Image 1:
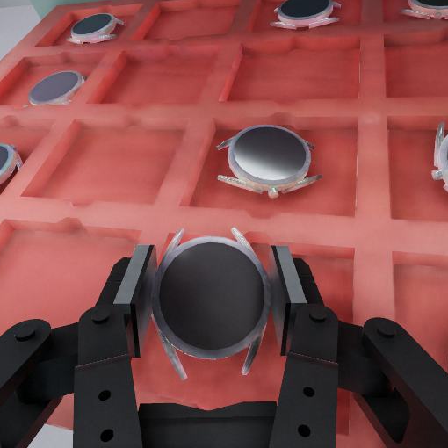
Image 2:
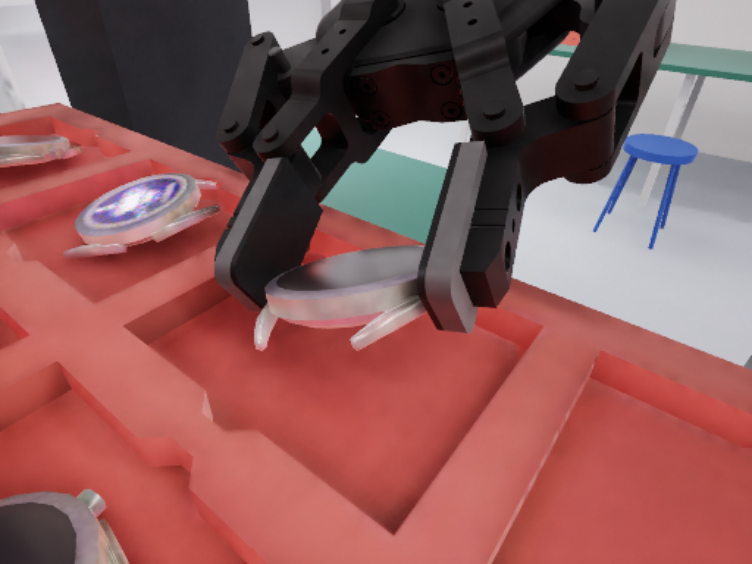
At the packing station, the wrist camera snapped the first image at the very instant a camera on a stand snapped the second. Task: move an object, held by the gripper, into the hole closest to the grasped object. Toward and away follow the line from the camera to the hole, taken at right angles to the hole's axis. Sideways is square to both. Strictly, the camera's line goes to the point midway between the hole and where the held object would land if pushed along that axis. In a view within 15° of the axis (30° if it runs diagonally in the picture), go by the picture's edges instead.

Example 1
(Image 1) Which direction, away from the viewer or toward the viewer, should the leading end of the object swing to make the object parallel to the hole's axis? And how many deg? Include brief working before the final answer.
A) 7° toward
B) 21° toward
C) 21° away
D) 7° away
Leading end at [210, 297]
10 mm back along its center line: [213, 293]
If it were straight, that would be at [204, 286]
The difference has a component of 8.4 px toward the viewer
At about 2.32 px/mm, that's 8.4 / 2.32 = 3.6 mm
Its top leans asin(3.6 / 10) = 21° that way, so its leading end points away from the viewer
So: B
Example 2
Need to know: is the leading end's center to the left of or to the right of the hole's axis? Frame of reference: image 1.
Left
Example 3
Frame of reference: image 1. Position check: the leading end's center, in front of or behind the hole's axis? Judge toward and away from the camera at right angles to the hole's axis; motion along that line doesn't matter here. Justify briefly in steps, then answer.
Image 1: leading end at [210, 297], hole at [240, 312]
Image 2: leading end at [365, 305], hole at [336, 326]
Let g be the gap along the axis, d the offset away from image 1's camera, and s the offset to the right in image 1
s ≈ -7.9 mm
In image 1 it looks 10.3 mm out along the axis: 0.41 g + 0.91 d + 0.05 s = 10.3
In image 2 it looks 4.8 mm out along the axis: 0.75 g - 0.65 d + 0.04 s = 4.8
Solving: g = 12.2 mm, d = 6.2 mm
So: Behind
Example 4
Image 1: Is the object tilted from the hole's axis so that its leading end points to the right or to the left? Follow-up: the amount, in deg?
10° left
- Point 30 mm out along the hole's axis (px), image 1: [225, 280]
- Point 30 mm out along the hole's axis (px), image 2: [332, 231]
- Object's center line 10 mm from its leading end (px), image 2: [357, 267]
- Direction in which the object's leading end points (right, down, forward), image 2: [0.17, 0.95, 0.24]
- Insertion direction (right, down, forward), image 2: [-0.02, 0.81, 0.58]
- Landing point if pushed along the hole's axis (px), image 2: [364, 341]
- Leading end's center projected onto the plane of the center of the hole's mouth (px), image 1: [217, 309]
